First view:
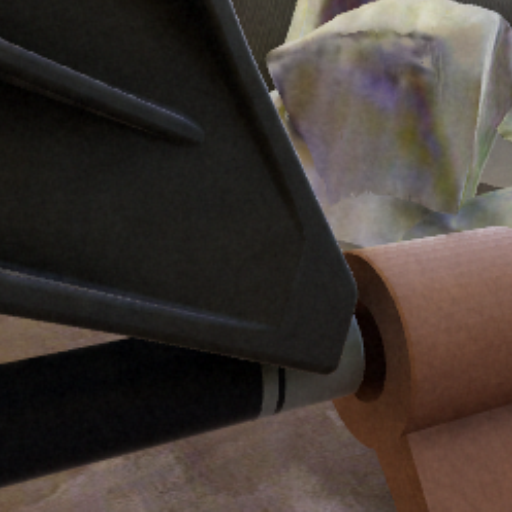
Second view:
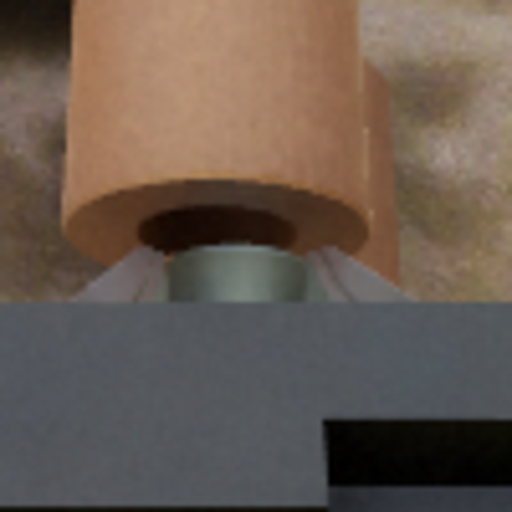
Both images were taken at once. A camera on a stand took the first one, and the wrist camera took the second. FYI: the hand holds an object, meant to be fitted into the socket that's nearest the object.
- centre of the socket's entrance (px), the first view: (359, 350)
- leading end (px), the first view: (349, 343)
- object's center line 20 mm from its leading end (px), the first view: (216, 374)
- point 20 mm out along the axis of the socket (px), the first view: (229, 380)
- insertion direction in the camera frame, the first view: [0.84, -0.08, 0.54]
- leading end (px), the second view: (236, 254)
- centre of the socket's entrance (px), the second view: (216, 234)
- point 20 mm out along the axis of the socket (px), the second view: (217, 470)
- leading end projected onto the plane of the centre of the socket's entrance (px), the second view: (236, 227)
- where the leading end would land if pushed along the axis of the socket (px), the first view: (364, 339)
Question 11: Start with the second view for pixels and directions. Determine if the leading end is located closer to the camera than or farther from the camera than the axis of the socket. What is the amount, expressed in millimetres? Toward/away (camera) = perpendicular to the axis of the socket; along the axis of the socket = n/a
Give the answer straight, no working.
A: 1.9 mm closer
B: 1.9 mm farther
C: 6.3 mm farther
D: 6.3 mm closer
A
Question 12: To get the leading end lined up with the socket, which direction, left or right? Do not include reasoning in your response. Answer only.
left
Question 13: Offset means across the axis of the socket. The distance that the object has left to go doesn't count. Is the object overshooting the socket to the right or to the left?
right
